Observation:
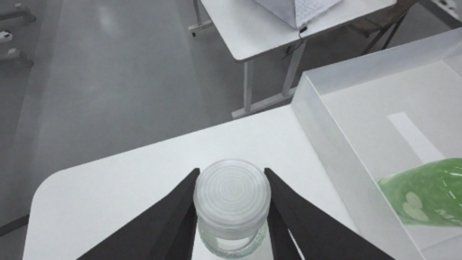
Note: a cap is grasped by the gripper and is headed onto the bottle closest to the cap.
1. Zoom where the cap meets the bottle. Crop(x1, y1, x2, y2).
crop(160, 80, 340, 260)
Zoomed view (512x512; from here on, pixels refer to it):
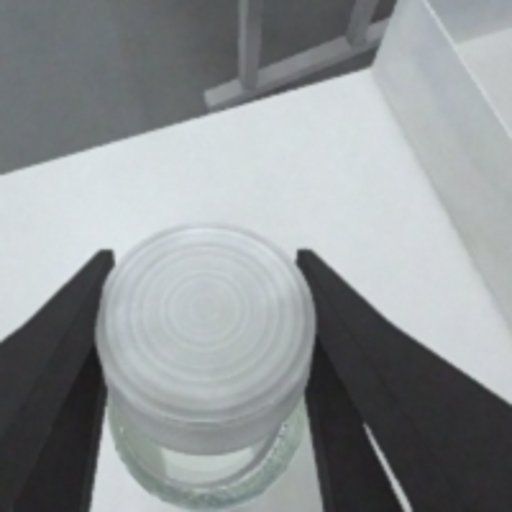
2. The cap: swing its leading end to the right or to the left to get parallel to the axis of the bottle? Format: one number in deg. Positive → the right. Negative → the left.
+1
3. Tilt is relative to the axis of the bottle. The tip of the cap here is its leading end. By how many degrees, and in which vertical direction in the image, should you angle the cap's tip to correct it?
21° up
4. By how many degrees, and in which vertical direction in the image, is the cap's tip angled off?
21° down
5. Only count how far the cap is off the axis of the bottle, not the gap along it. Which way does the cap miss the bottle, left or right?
right
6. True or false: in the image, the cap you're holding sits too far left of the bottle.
False
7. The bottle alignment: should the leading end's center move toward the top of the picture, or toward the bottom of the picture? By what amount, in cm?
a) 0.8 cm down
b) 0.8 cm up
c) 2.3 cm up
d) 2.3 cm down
a
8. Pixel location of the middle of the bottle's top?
(197, 387)
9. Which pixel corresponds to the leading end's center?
(206, 341)
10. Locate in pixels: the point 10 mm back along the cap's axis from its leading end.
(205, 315)
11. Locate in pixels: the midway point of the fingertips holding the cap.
(205, 271)
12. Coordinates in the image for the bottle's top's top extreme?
(197, 302)
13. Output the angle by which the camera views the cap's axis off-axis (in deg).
27
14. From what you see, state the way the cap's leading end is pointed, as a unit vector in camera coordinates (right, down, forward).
[0.03, 0.73, 0.68]
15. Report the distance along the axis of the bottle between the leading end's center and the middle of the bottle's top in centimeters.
Unclear when looking along the axis: roughly 1.1 to 2.4 cm. A look from the side would settle it.
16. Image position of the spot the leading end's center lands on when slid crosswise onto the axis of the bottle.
(192, 384)
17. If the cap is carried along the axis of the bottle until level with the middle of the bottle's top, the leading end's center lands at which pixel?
(209, 348)
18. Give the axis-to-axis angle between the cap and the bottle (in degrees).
21
